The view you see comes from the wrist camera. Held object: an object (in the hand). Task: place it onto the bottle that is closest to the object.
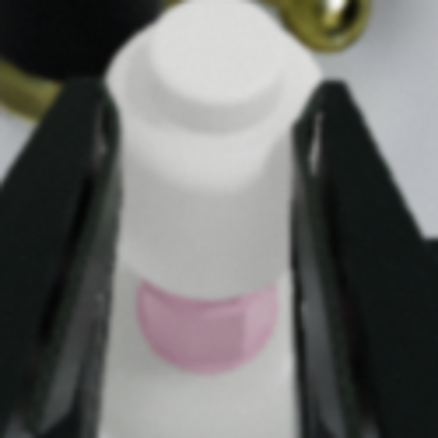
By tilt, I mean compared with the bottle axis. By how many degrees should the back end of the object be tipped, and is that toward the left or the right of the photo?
2.0°, toward the left.
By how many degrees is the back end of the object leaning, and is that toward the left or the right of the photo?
2.0°, toward the right.
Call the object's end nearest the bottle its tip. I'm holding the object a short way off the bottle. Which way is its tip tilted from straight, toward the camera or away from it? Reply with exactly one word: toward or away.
toward
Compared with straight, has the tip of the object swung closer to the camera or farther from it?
closer
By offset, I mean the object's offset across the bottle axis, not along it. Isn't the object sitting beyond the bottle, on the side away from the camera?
No
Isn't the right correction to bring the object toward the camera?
No
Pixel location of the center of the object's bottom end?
[210, 209]
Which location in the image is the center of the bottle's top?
[205, 254]
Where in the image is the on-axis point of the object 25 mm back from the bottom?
[215, 73]
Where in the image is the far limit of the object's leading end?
[207, 125]
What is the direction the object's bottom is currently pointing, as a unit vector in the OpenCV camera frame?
[-0.01, 0.64, 0.76]
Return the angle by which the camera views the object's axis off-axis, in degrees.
33.4°
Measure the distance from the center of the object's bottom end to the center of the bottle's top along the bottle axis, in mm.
24.3 mm
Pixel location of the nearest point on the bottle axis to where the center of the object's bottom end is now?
[203, 178]
